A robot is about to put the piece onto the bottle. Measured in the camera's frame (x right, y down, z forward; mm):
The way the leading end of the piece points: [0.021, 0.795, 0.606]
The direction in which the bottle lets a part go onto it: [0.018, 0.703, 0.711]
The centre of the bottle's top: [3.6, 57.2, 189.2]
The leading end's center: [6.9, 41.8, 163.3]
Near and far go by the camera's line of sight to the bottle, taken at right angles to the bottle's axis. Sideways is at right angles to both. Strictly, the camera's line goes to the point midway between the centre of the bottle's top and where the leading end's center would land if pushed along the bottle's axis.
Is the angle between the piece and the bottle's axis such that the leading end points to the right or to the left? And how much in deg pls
0°
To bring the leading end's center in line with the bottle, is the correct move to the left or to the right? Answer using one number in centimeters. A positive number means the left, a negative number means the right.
+0.40
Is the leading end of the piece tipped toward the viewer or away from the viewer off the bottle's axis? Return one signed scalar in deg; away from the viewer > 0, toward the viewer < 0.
-8
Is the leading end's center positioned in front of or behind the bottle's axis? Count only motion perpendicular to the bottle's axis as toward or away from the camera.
in front
